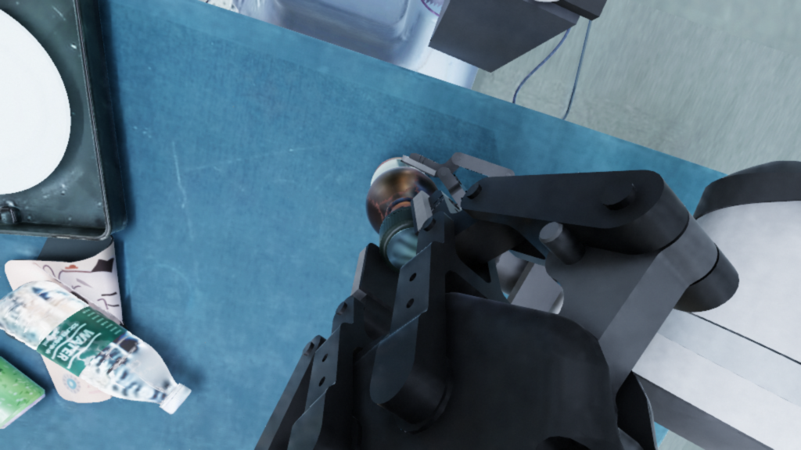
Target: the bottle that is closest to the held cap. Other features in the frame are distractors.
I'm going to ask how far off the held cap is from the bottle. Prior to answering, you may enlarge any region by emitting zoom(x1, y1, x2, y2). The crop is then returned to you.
zoom(290, 120, 480, 310)
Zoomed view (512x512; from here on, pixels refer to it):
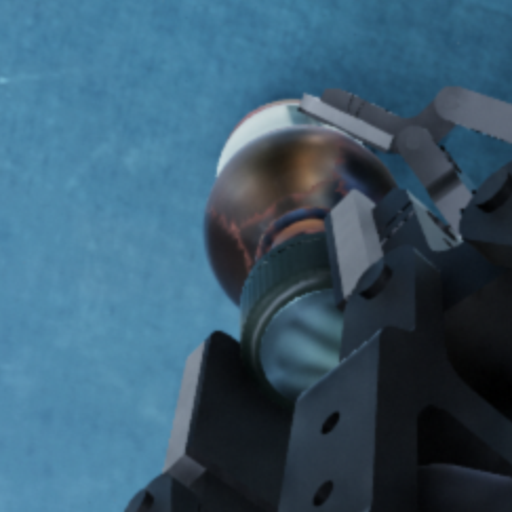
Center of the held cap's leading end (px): (320, 302)
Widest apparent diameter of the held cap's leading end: 160 px
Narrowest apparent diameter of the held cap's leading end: 137 px
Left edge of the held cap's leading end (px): (239, 305)
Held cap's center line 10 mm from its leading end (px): (326, 332)
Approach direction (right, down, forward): [-0.04, -0.26, 0.96]
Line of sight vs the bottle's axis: 15.1°
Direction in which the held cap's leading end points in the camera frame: [-0.09, -0.48, 0.87]
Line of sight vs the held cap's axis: 30.9°
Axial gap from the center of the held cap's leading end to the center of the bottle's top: 80 mm
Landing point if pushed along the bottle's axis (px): (300, 216)
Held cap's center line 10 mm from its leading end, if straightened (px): (323, 319)
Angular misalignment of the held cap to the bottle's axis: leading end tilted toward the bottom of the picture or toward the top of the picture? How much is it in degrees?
13.8° up
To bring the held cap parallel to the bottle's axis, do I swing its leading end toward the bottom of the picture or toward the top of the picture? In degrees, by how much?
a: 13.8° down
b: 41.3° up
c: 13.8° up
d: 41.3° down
a
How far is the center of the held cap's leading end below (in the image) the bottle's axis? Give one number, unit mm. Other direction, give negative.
-16
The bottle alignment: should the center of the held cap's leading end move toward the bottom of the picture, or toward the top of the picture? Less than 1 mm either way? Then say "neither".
Down
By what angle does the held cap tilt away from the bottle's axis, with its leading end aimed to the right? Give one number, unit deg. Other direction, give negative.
-2.8
